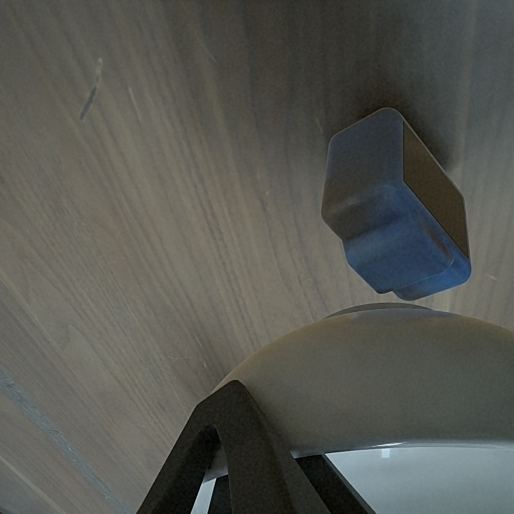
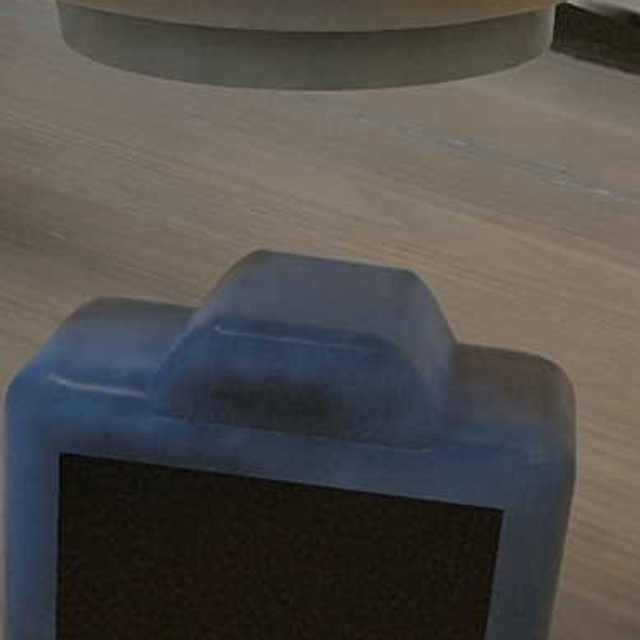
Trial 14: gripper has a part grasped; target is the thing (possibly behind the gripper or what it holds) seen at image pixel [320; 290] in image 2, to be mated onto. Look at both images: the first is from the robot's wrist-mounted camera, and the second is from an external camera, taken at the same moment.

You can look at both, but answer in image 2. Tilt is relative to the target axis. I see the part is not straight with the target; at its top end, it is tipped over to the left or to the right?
It is tipped to the left.

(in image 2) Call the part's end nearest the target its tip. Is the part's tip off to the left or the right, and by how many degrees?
The right, 7.1°

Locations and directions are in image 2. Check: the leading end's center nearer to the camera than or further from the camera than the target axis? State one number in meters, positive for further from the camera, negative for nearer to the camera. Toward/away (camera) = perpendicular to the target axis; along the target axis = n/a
0.0103

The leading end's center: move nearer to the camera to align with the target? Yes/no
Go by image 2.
Yes

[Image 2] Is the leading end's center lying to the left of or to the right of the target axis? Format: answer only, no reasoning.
Left

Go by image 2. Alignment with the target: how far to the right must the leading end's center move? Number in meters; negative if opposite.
0.0034

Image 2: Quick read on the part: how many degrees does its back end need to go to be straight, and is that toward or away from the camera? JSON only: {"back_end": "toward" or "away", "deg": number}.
{"back_end": "away", "deg": 2.7}

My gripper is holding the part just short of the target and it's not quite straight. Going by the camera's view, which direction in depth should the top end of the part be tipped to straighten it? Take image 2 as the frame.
Away from the camera
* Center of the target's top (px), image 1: [397, 269]
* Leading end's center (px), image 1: [380, 345]
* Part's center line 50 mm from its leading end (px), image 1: [394, 487]
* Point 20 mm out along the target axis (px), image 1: [397, 312]
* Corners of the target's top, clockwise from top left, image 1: [347, 266], [418, 238], [448, 273], [379, 297]
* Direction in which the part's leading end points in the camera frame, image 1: [0.03, -0.78, 0.62]
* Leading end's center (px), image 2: [314, 28]
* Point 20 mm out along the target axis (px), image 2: [336, 122]
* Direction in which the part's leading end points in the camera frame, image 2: [-0.05, 0.89, 0.45]
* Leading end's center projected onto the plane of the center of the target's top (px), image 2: [294, 259]
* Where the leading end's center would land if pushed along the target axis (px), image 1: [381, 284]

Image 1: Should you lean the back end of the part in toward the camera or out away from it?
toward

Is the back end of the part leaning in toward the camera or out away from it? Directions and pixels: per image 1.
away
